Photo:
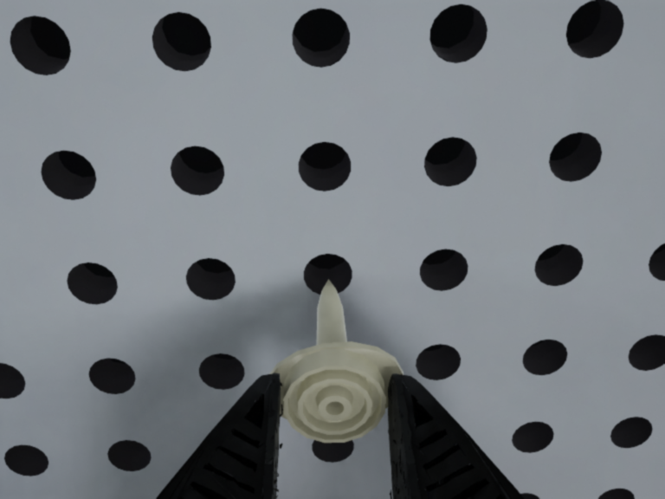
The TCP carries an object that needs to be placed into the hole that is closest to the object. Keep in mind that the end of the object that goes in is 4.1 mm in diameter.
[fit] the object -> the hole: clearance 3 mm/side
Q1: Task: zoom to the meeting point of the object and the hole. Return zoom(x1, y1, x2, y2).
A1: zoom(260, 210, 400, 350)
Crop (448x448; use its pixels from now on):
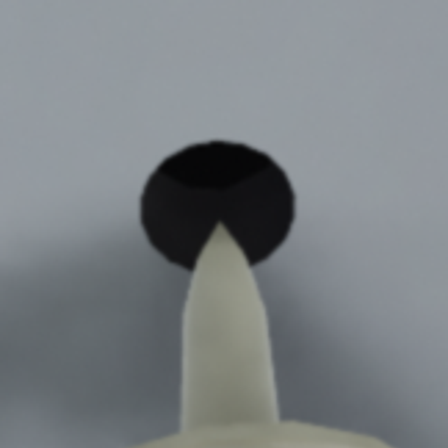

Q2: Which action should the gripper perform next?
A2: It's lined up and straight, so slide it straight in.
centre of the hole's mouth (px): (217, 208)
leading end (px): (219, 221)
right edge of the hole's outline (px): (295, 202)
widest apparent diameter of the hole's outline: 155 px
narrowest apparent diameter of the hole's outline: 131 px
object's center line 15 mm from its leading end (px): (226, 358)
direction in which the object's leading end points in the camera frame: [-0.03, -0.51, 0.86]
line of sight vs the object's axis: 33°
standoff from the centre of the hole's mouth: 1 mm
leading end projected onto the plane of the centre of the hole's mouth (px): (219, 211)
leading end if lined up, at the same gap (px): (218, 218)
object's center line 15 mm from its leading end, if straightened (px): (229, 352)
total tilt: 2°
